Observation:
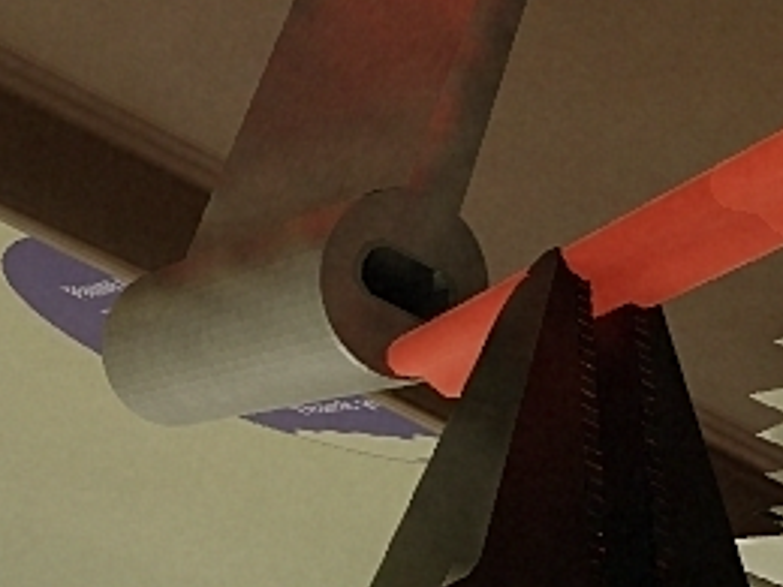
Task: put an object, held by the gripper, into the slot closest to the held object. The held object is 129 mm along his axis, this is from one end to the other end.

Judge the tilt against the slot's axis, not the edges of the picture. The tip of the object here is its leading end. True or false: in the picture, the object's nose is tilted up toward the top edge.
False
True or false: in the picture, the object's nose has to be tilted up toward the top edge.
True
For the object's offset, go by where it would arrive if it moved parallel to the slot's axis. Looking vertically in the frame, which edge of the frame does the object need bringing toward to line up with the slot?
The top edge
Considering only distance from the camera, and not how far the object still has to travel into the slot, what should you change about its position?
Move it farther from the camera
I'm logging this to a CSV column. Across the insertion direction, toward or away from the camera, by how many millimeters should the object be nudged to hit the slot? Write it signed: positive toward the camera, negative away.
-1.0
